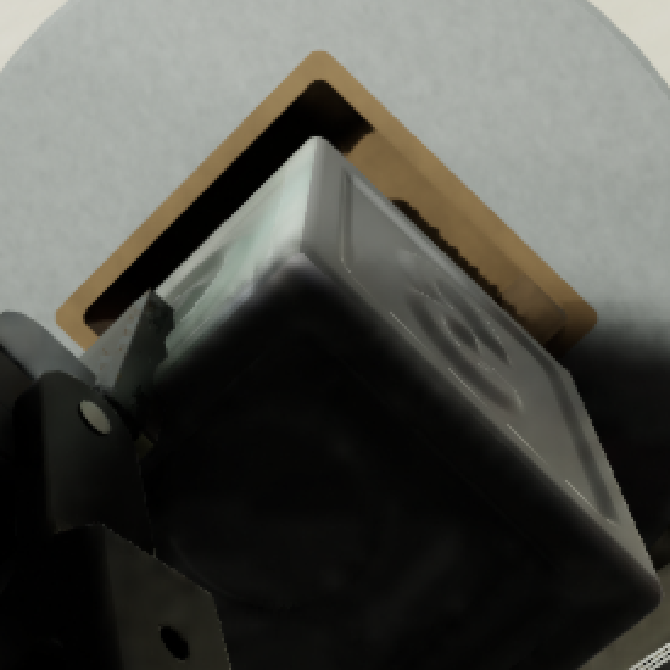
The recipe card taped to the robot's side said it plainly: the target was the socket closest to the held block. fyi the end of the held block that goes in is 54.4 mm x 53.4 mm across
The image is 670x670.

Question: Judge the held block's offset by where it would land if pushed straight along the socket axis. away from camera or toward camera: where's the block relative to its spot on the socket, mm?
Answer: away from camera, 5 mm

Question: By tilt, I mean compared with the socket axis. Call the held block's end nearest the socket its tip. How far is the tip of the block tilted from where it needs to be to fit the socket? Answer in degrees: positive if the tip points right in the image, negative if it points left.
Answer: +2°

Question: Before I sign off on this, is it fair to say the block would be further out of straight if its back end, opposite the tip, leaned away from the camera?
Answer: Yes

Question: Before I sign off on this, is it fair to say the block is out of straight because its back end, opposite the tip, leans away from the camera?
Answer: Yes

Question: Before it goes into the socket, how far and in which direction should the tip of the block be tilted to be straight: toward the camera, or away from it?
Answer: 2° away from the camera
